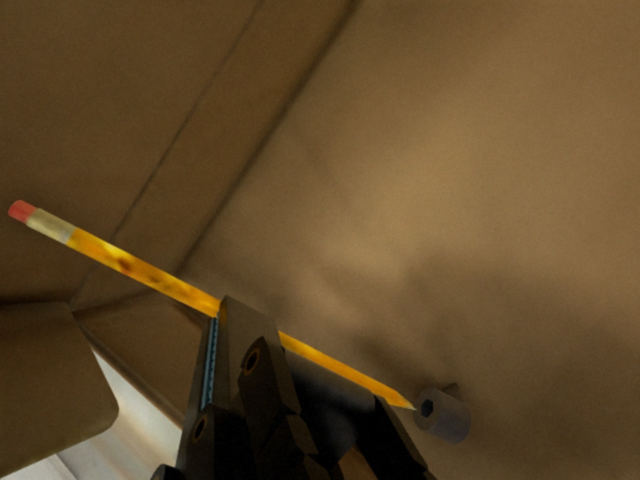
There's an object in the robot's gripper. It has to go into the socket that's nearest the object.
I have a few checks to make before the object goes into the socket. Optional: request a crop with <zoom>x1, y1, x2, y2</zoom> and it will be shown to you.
<zoom>360, 350, 470, 460</zoom>
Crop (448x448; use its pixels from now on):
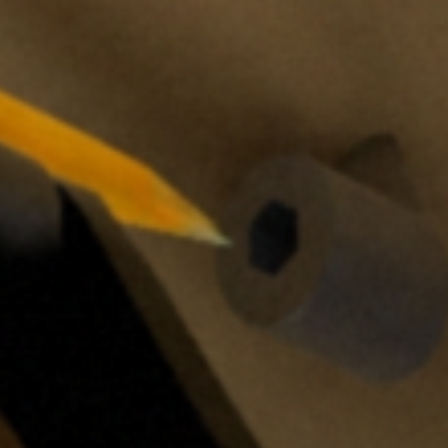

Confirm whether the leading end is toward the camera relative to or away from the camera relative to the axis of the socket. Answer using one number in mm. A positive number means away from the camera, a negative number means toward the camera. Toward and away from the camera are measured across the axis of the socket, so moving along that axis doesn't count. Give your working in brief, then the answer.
Leading end at (232, 243), socket at (273, 236)
Gap along the axis ≈ 7.7 mm
Pushed straight in, it lands at (279, 266)
Its miss has a component of 16.2 px toward the camera
Scale that way ≈ 5.4 px/mm
Offset = 16.2 / 5.4 = 3.0 mm
Answer: -3.0

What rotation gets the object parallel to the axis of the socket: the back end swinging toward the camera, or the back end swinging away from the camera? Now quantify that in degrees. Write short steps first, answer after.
If it were straight, the object would be seen about 52° from end-on
It's seen about 45° from end-on
Its back end leans 52 - 45 = 7° toward the camera, so its leading end points away from the camera
Answer: Away, 7 deg

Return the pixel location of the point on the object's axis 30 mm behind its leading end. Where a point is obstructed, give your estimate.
(59, 156)

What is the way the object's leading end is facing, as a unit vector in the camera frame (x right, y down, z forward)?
[0.78, 0.51, 0.37]

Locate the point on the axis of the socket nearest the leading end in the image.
(227, 213)
